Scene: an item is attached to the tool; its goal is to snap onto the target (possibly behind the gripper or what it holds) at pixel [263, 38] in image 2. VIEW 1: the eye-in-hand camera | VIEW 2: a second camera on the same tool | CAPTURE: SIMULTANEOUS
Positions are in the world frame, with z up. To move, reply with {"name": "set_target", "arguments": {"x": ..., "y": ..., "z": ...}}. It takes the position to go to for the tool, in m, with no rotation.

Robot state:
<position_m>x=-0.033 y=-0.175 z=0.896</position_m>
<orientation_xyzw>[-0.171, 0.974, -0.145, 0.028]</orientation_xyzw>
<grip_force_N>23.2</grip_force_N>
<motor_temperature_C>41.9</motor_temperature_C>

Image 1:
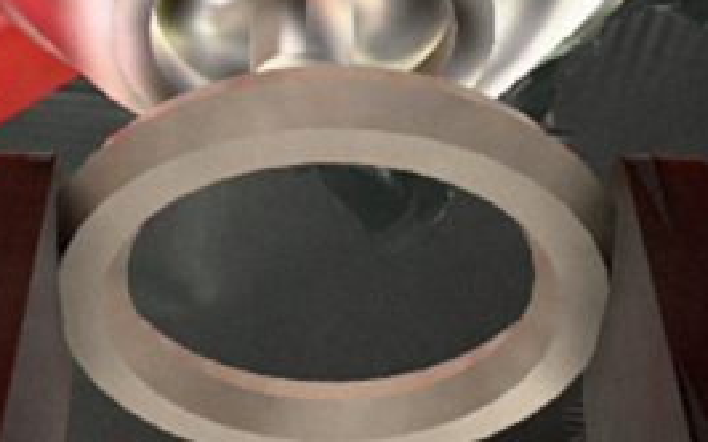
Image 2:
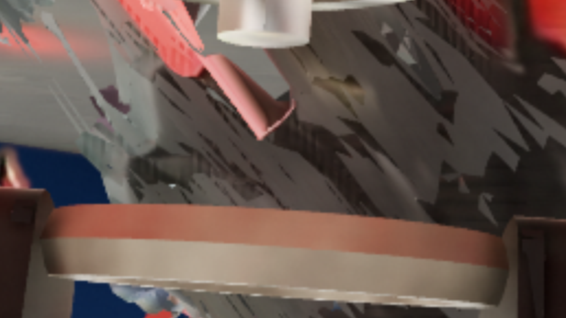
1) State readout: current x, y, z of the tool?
x=-0.033 y=-0.175 z=0.896
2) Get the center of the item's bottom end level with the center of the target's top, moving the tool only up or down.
{"name": "set_target", "arguments": {"x": -0.033, "y": -0.175, "z": 0.880}}
